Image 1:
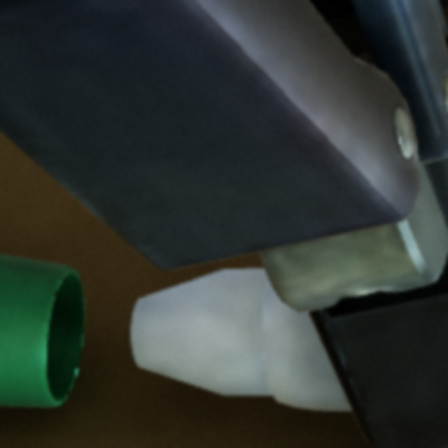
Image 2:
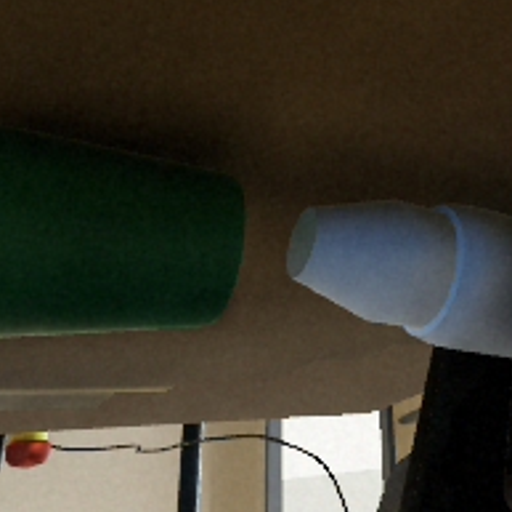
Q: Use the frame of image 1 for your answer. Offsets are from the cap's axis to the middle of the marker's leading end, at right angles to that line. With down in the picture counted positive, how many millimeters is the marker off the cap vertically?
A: -1.4 mm
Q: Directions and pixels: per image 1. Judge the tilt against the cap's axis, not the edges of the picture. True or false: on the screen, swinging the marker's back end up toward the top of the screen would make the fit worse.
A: True
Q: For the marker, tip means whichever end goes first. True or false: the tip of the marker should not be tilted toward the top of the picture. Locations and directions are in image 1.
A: False
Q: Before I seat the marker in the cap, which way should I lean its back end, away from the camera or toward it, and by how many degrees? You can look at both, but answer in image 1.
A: Away from the camera, by 3.6 degrees.
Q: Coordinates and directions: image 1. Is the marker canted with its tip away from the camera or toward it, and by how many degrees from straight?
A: Tip away from the camera, 3.6°
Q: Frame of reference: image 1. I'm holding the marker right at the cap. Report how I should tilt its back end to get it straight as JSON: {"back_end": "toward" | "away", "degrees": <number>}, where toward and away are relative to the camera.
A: {"back_end": "away", "degrees": 3.6}
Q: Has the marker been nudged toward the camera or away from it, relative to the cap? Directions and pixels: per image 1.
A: Away from it
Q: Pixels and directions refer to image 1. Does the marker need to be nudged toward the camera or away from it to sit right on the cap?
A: Toward it
